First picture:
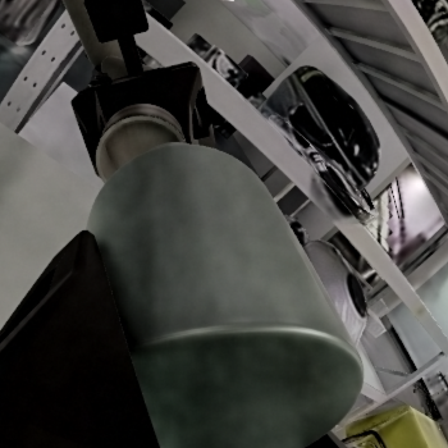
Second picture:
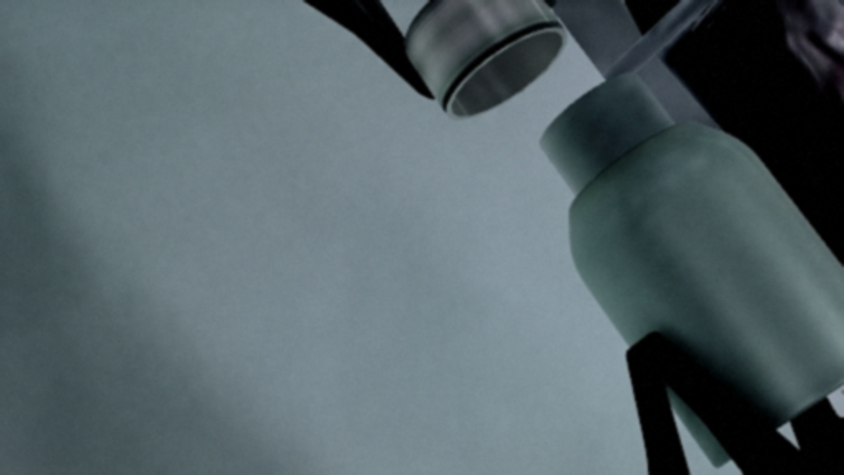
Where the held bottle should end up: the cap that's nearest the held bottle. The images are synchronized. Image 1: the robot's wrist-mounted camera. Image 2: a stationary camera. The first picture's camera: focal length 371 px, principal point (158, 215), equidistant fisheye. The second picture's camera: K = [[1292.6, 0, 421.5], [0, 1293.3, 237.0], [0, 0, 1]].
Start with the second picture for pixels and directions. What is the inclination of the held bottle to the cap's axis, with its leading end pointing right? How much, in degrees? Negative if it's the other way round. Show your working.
Leading end at (589, 111)
50 mm back along its center line: (673, 225)
If it were straight, that would be at (671, 227)
The difference has a component of 2.7 px right
At about 2.99 px/mm, that's 2.7 / 2.99 = 0.9 mm
Its rear end leans asin(0.9 / 50) = 1° that way, so its leading end points left
Answer: -1
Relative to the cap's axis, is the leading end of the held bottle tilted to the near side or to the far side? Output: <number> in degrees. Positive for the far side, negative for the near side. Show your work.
If it were straight, the held bottle would be seen about 74° from end-on
It's seen about 74° from end-on
Its rear end leans 74 - 74 = 0°
Answer: 0
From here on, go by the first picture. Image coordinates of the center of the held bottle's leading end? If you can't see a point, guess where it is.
(174, 183)
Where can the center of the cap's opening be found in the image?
(142, 160)
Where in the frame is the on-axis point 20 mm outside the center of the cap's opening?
(141, 176)
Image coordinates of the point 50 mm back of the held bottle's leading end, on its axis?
(184, 242)
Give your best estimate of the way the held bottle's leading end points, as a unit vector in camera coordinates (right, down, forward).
[-0.03, -0.51, 0.86]
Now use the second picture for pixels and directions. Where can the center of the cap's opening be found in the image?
(507, 74)
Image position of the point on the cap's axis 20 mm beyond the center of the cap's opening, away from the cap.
(538, 119)
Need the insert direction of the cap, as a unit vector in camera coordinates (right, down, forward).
[-0.52, -0.81, 0.26]
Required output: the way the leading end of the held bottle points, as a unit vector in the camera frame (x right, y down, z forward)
[-0.54, -0.80, 0.27]
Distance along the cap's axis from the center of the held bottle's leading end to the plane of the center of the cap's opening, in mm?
27.8 mm
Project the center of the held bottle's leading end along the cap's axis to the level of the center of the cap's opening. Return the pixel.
(545, 50)
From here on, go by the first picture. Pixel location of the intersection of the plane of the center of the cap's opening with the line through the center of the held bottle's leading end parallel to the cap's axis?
(171, 160)
